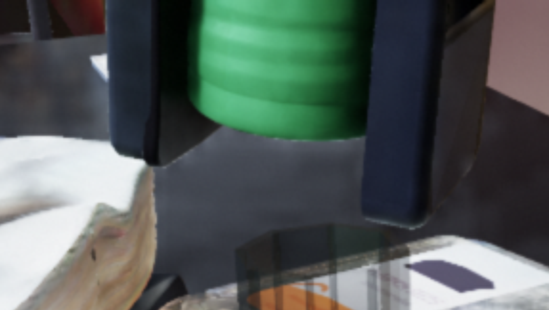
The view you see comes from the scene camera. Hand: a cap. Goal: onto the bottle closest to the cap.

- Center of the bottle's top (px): (320, 248)
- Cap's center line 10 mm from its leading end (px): (303, 19)
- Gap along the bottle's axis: 17.3 mm
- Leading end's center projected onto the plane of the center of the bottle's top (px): (302, 245)
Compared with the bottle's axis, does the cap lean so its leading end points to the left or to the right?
Left
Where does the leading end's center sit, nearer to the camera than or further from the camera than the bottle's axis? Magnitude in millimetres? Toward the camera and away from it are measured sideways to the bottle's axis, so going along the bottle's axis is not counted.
Further, 1.7 mm
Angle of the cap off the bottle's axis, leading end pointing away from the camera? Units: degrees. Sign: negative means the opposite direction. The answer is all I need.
9
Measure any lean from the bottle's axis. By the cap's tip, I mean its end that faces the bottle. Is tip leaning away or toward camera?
away
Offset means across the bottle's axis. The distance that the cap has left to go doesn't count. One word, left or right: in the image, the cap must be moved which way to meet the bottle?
right
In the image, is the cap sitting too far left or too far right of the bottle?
Left
